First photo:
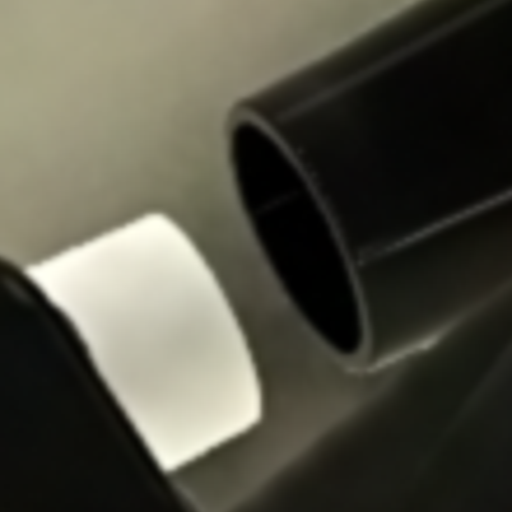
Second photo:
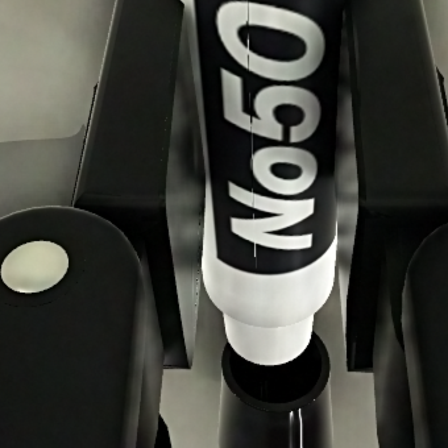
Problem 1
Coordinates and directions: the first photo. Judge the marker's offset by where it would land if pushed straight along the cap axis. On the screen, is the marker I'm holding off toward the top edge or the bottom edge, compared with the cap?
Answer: bottom
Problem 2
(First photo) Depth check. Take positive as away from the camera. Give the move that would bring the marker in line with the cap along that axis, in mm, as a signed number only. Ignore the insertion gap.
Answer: -0.8
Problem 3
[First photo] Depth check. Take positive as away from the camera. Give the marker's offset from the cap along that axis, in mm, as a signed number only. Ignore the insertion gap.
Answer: +0.8
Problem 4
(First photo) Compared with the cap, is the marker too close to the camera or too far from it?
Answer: Too far
